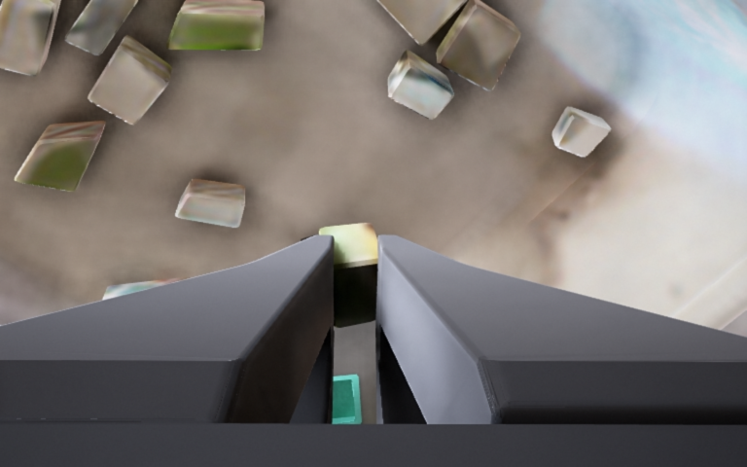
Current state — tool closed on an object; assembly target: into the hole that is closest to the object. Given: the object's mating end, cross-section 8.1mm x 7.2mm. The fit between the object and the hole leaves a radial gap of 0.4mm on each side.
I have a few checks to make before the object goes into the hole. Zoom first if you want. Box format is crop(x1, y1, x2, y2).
crop(210, 147, 530, 467)
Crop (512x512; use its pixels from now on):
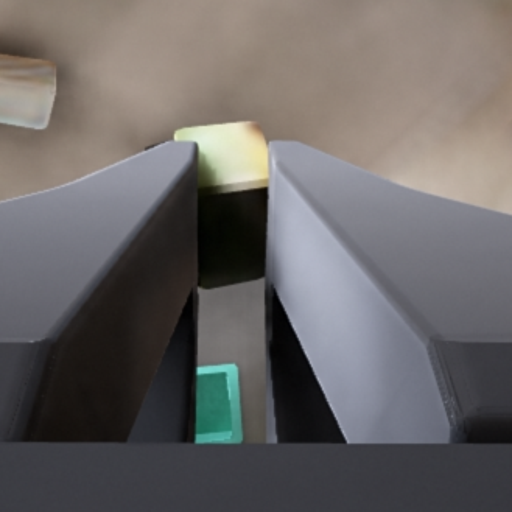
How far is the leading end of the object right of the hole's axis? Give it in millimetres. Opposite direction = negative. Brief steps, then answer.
Leading end at (224, 254), hole at (186, 408)
Gap along the axis ≈ 12.5 mm
Pushed straight in, it lands at (237, 358)
Its miss has a component of 57.4 px right
Scale that way ≈ 10.94 px/mm
Offset = 57.4 / 10.94 = 5.2 mm
Answer: 5.2
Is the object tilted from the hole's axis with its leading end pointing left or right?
left
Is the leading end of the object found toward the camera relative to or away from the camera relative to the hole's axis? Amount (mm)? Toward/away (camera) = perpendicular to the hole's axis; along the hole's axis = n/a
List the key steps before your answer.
Leading end at (224, 254), hole at (186, 408)
Gap along the axis ≈ 12.5 mm
Pushed straight in, it lands at (237, 358)
Its miss has a component of 41.5 px away from the camera
Scale that way ≈ 7.58 px/mm
Offset = 41.5 / 7.58 = 5.5 mm
Answer: away, 5.5 mm
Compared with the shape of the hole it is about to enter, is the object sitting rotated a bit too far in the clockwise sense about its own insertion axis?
No
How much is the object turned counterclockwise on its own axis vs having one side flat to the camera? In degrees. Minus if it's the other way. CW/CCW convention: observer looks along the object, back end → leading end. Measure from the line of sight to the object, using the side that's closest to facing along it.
12
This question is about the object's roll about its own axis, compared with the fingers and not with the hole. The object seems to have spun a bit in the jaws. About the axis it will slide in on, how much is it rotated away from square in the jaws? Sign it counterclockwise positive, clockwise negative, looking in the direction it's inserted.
12°
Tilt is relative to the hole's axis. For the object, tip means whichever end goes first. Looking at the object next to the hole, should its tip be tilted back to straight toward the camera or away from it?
Its tip should be tilted back toward the camera.
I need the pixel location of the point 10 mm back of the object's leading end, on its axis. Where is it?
(224, 175)
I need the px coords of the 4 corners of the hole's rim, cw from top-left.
(143, 379), (228, 370), (232, 439), (143, 449)
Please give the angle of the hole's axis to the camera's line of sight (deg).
46 degrees
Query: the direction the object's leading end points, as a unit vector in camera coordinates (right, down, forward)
[-0.02, 0.71, 0.70]
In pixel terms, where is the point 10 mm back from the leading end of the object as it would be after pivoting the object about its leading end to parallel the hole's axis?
(212, 161)
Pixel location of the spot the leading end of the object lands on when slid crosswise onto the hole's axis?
(169, 302)
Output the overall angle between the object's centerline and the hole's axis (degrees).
12 degrees
